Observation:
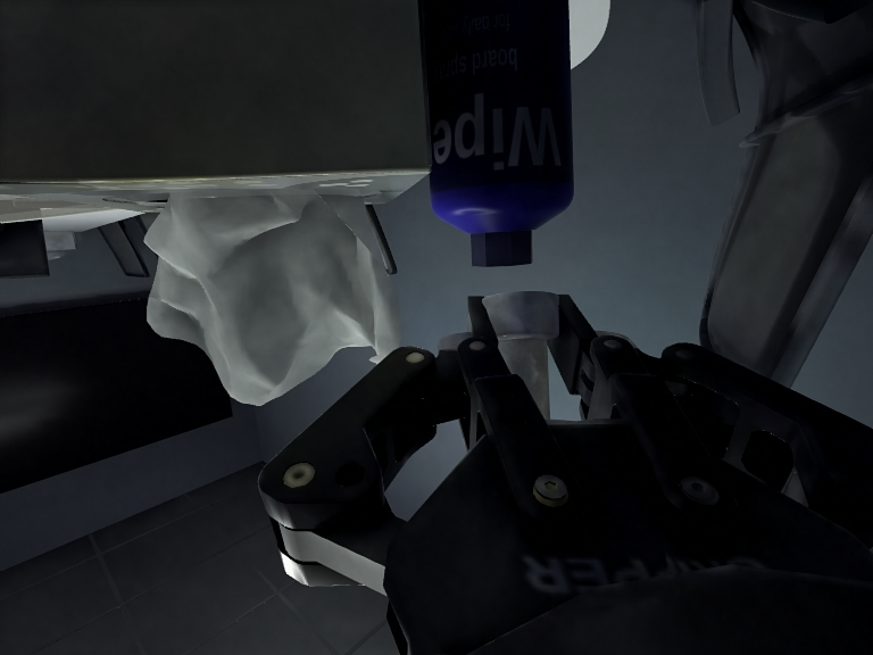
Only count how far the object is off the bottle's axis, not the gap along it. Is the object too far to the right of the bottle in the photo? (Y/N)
Y

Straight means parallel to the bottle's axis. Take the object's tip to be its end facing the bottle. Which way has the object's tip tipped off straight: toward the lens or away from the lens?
Away from the lens, by 19°.
